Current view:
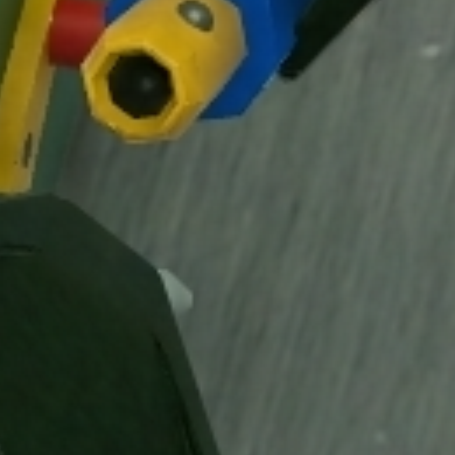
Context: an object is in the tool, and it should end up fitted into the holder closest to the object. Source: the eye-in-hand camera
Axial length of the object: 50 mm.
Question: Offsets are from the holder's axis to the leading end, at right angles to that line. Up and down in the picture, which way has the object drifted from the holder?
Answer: Down
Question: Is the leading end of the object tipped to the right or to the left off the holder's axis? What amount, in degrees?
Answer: Hard to tell from this view: probably between 4 degrees left and 33 degrees right. I'd look again from closer, or from another side.
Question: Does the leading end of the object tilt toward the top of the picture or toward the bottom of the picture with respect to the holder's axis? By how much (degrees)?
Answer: Can't tell exactly from this view: probably between 9 degrees down and 46 degrees down. A closer look or another angle would help.
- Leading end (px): (185, 300)
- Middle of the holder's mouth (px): (134, 89)
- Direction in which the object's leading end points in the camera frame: [0.57, 0.23, 0.79]
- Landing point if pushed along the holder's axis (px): (230, 231)
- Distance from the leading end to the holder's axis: 15.3 mm
